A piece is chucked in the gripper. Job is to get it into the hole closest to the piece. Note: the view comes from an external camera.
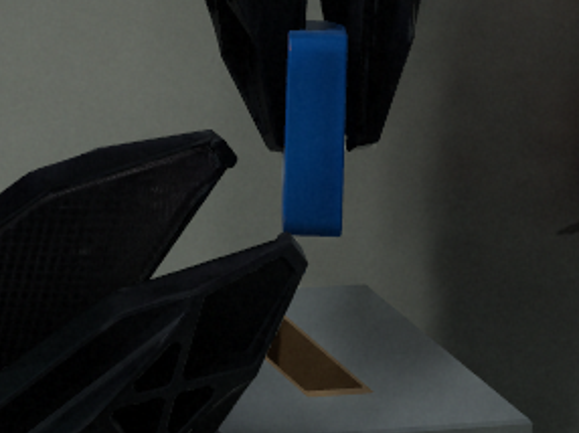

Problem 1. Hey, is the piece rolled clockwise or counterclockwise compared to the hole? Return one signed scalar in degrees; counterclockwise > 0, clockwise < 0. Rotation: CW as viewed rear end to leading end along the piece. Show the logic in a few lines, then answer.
Across its leading end, its midline runs from (281, 225) to (339, 227)
Matched to the hole, that would run from (284, 227) to (337, 226)
So it's rolled about 23° clockwise
Answer: -23
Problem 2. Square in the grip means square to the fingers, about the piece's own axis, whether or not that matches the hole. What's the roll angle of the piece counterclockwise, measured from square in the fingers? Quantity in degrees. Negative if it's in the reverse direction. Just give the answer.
-14
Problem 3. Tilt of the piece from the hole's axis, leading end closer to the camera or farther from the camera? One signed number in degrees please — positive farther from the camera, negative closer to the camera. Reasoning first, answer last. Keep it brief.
If it were straight, the piece would be seen about 72° from end-on
It's seen about 84° from end-on
Its rear end leans 84 - 72 = 12° farther from the camera, so its leading end points closer to the camera
Answer: -12
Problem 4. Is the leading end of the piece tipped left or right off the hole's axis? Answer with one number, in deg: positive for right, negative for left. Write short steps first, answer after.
Leading end at (310, 226)
30 mm back along its center line: (316, 39)
If it were straight, that would be at (327, 47)
The difference has a component of 11.5 px left
At about 6.31 px/mm, that's 11.5 / 6.31 = 1.8 mm
Its rear end leans asin(1.8 / 30) = 3° that way, so its leading end points right
Answer: 3
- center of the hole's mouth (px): (294, 353)
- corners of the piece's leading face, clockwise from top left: (280, 215), (337, 216), (341, 238), (282, 237)
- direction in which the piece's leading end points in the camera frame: [-0.03, 0.99, 0.11]
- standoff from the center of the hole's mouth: 22.5 mm
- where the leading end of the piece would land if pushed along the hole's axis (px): (298, 358)
